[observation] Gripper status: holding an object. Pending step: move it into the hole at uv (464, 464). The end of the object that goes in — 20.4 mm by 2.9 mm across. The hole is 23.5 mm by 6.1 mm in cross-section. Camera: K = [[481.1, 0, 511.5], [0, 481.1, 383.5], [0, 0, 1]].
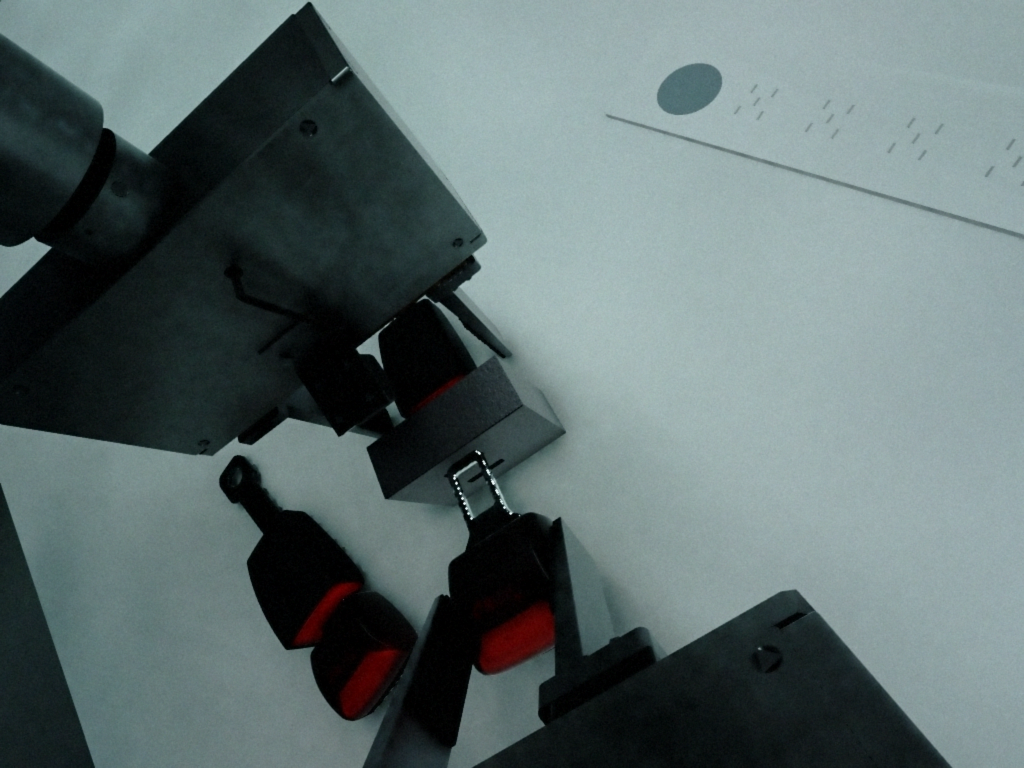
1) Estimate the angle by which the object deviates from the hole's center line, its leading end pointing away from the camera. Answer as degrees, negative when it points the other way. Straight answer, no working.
5.5
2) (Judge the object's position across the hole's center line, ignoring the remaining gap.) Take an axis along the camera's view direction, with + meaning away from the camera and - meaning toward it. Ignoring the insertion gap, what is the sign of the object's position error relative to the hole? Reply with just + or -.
-
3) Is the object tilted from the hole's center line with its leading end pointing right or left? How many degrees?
Right, 1.8°
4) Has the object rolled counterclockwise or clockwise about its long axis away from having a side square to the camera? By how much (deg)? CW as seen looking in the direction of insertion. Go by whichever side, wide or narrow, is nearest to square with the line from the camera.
Counterclockwise, 22.7°
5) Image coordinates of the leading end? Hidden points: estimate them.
(462, 458)
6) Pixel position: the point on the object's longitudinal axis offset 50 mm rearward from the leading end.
(504, 557)
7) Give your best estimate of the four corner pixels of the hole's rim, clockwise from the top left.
(442, 476), (479, 451), (485, 453), (448, 477)
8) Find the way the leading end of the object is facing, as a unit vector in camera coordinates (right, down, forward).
[-0.40, -0.74, 0.53]
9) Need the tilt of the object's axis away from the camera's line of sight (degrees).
63.1°
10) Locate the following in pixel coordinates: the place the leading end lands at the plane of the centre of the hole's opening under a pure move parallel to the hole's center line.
(460, 453)
